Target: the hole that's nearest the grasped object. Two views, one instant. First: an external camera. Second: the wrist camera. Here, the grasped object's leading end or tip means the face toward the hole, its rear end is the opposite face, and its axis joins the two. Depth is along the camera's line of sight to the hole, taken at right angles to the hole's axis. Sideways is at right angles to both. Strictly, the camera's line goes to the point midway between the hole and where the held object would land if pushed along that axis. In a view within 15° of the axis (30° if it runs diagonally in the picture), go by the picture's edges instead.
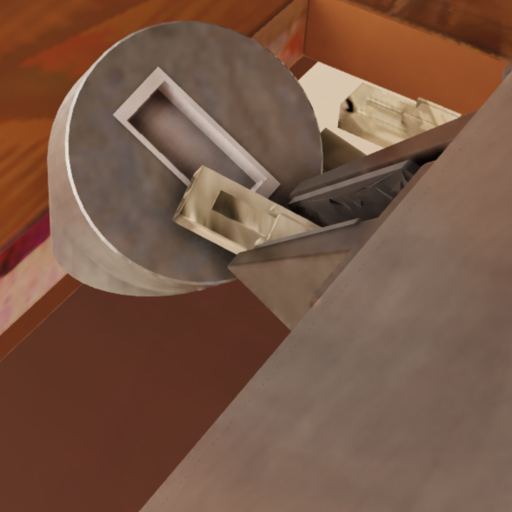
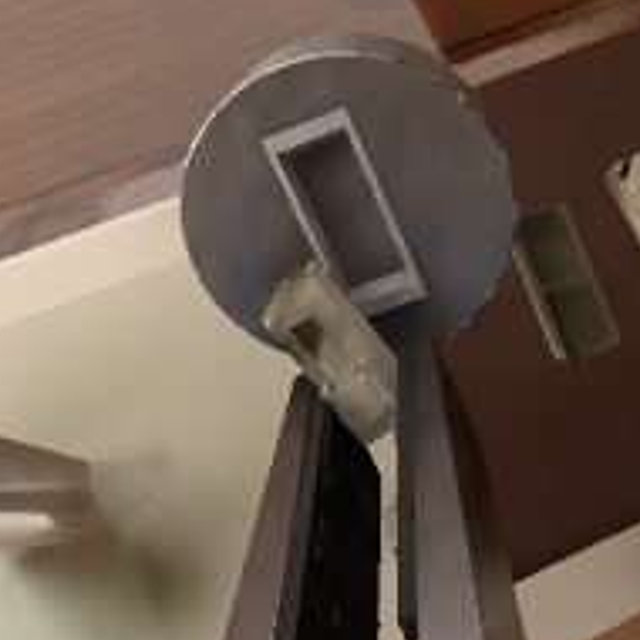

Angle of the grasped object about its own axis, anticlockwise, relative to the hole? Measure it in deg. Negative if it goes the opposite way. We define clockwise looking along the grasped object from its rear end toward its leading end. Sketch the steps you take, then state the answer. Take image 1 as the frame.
Across its leading end, its midline runs from (182, 196) to (308, 261)
Matched to the hole, that would run from (193, 181) to (298, 277)
So it's rolled about 16° anticlockwise
=> 16
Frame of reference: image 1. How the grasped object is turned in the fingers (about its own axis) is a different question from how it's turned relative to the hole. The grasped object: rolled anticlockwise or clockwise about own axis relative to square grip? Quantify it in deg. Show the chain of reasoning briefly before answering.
Across its leading end, its midline runs from (182, 196) to (308, 261)
Square in the fingers, that would run from (193, 181) to (298, 278)
So it's rolled about 16° anticlockwise
=> anticlockwise, 16°
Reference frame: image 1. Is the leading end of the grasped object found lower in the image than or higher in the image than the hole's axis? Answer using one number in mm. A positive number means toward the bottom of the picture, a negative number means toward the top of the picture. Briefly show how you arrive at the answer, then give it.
Leading end at (245, 229), hole at (197, 149)
Gap along the axis ≈ 6.5 mm
Pushed straight in, it lands at (235, 233)
Its miss has a component of 91.8 px toward the bottom of the picture
Scale that way ≈ 4.93 px/mm
Offset = 91.8 / 4.93 = 18.6 mm
=> 18.6
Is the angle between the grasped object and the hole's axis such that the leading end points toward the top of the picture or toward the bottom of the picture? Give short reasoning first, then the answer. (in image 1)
Leading end at (245, 229)
10 mm back along its center line: (259, 220)
If it were straight, that would be at (262, 223)
The difference has a component of 4.3 px toward the top of the picture
At about 5.27 px/mm, that's 4.3 / 5.27 = 0.8 mm
Its rear end leans asin(0.8 / 10) = 5° that way, so its leading end points toward the bottom of the picture
=> down
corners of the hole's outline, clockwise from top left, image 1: (164, 80), (266, 178), (230, 219), (126, 120)
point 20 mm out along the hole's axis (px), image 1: (228, 130)
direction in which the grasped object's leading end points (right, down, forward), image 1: [-0.14, 0.27, 0.95]
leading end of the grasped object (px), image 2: (343, 341)
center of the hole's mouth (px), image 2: (346, 220)
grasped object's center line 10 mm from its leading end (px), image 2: (337, 369)
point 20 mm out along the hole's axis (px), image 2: (337, 272)
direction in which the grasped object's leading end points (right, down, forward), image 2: [0.09, -0.23, 0.97]
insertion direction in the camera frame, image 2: [0.06, -0.31, 0.95]
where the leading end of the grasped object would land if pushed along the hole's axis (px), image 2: (346, 322)
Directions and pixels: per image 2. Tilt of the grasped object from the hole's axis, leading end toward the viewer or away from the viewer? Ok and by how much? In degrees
away, 4°
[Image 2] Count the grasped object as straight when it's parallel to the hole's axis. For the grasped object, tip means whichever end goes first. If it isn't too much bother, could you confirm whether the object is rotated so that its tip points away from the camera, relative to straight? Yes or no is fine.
Yes
